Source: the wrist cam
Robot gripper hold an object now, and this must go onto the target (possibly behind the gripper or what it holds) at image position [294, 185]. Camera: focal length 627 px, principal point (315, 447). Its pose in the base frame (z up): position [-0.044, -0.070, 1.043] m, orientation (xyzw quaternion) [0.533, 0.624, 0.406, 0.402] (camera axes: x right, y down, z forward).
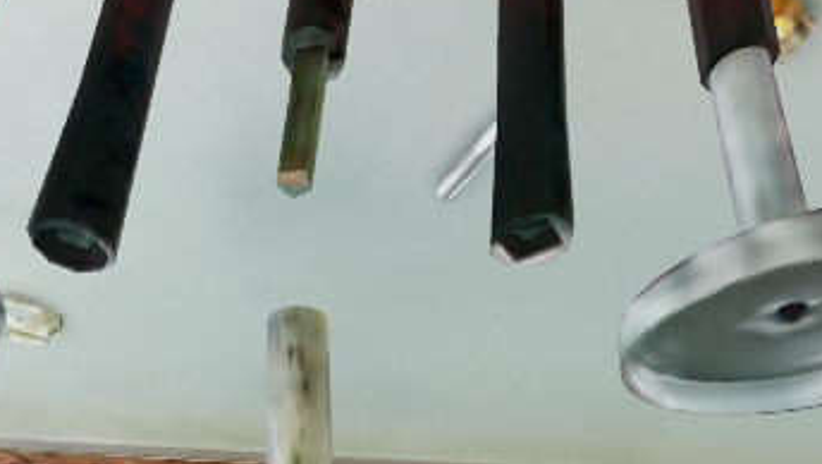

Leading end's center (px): (297, 322)
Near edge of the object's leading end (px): (299, 305)
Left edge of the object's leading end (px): (267, 321)
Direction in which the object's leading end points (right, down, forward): [-0.02, -0.94, 0.35]
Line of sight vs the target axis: 47 deg
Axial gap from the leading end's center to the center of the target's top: 35.0 mm
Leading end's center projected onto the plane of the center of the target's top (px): (310, 186)
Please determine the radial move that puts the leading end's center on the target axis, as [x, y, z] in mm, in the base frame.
[0.1, -3.5, 0.0]
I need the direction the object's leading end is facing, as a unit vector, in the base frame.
[0.01, -0.09, -1.00]
